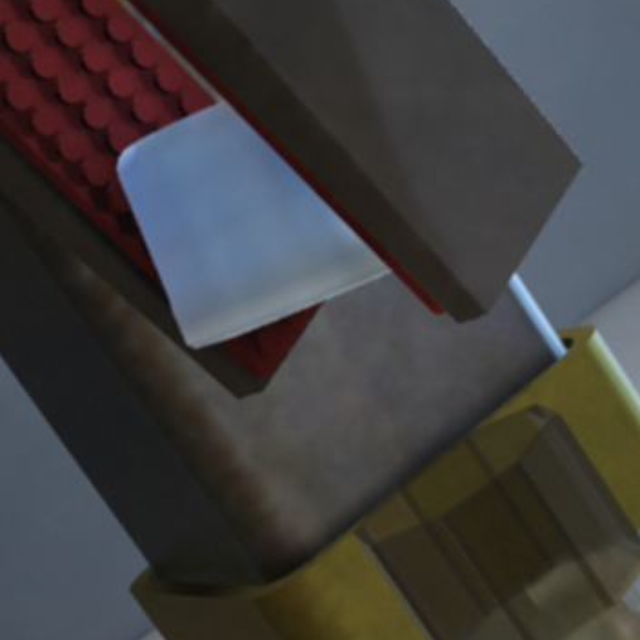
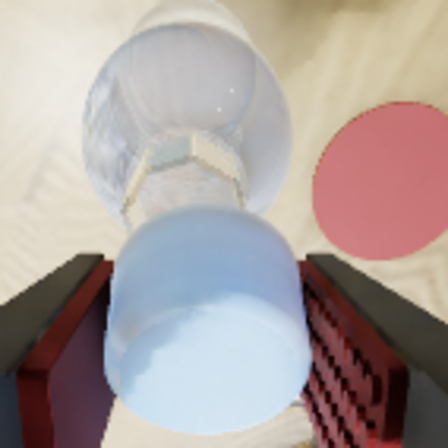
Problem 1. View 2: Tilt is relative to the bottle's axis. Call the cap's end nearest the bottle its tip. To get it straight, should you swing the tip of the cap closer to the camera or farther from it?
farther
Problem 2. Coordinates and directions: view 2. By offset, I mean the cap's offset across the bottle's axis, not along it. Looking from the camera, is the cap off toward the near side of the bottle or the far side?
Far side
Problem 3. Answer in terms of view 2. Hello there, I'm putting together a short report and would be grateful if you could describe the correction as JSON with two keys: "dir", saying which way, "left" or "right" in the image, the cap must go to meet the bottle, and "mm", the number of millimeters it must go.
{"dir": "left", "mm": 3.7}
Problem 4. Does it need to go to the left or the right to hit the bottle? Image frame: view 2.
left
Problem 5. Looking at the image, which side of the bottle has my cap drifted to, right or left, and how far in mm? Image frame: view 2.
Right, 3.7 mm
